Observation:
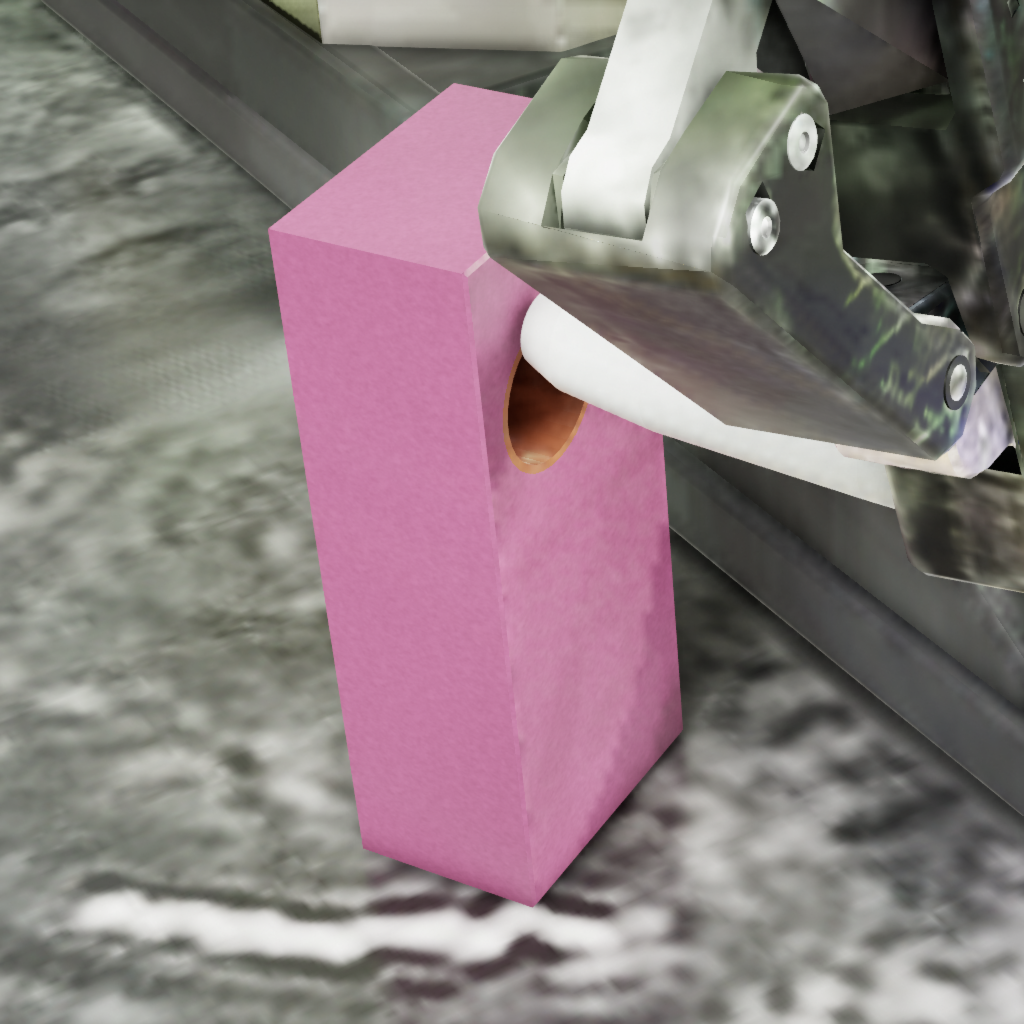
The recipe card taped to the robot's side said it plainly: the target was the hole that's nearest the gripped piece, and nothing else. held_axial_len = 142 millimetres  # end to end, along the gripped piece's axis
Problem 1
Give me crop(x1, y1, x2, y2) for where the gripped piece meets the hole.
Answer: crop(200, 90, 680, 570)
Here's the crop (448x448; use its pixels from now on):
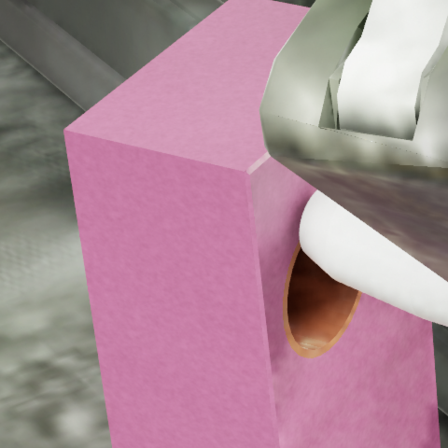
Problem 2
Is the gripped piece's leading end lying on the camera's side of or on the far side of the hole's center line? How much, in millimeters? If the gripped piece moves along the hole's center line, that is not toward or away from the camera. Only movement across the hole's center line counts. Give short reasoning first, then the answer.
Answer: Leading end at [316, 219], hole at [326, 279]
Gap along the axis ≈ 1.0 mm
Pushed straight in, it lands at [310, 217]
Its miss has a component of 30.5 px towards the camera
Scale that way ≈ 3.29 px/mm
Offset = 30.5 / 3.29 = 9.3 mm
So: 9.3 mm to the camera's side
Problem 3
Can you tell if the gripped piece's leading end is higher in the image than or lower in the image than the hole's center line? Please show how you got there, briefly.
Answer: Leading end at [316, 219], hole at [326, 279]
Gap along the axis ≈ 1.0 mm
Pushed straight in, it lands at [310, 217]
Its miss has a component of 56.4 px up in the image
Scale that way ≈ 6.92 px/mm
Offset = 56.4 / 6.92 = 8.2 mm
So: Higher
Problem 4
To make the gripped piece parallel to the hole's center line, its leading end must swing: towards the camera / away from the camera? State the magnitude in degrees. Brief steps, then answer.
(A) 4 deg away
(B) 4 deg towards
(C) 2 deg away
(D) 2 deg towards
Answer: Leading end at [316, 219]
10 mm back along its center line: [377, 236]
If it were straight, that would be at [376, 233]
The difference has a component of 1.0 px away from the camera
At about 3.25 px/mm, that's 1.0 / 3.25 = 0.3 mm
Its rear end leans asin(0.3 / 10) = 2° that way, so its leading end points towards the camera
So: C
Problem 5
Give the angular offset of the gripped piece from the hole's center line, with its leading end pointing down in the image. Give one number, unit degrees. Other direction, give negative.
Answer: -2
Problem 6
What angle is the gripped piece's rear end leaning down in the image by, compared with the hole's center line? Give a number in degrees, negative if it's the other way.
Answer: 2
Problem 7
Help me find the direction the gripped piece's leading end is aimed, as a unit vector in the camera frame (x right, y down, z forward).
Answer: [-0.85, -0.27, 0.44]
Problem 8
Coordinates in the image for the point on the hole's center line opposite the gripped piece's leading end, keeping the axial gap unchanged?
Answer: [332, 281]
